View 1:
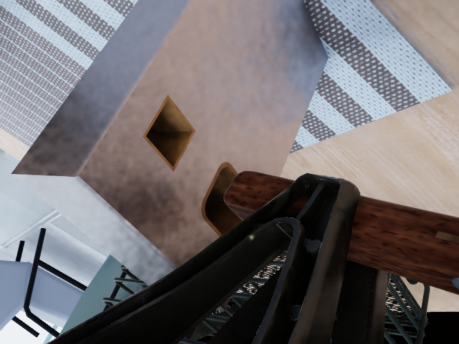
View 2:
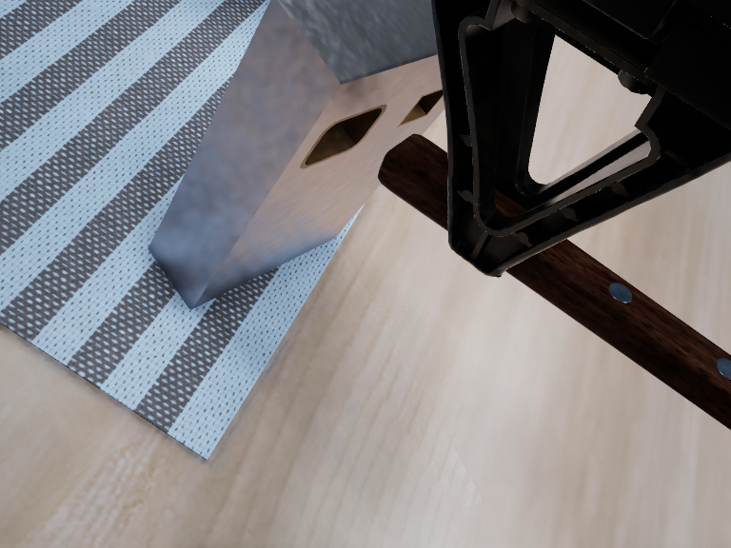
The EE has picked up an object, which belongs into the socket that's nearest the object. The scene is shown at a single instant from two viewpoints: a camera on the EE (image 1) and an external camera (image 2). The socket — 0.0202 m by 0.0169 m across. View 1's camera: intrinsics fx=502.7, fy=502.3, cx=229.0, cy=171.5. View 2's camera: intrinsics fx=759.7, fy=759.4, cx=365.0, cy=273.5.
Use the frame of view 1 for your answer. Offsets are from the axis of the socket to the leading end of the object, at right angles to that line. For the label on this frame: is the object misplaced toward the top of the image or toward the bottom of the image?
Top
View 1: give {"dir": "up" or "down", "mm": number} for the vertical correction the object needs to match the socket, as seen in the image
{"dir": "down", "mm": 2.5}
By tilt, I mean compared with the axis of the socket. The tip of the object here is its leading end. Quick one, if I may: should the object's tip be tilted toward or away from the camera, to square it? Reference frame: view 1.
Toward
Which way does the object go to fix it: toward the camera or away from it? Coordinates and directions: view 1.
Away from the camera, 8.1 mm.
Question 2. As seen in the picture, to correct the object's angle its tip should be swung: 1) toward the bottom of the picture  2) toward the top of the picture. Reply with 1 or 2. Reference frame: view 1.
1
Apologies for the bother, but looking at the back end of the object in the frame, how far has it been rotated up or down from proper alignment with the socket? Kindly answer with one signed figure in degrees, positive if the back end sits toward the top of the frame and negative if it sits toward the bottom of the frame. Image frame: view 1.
-7.8°
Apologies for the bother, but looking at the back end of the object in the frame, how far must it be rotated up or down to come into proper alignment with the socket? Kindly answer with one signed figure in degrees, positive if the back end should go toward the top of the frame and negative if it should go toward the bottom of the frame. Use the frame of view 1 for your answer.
+7.8°
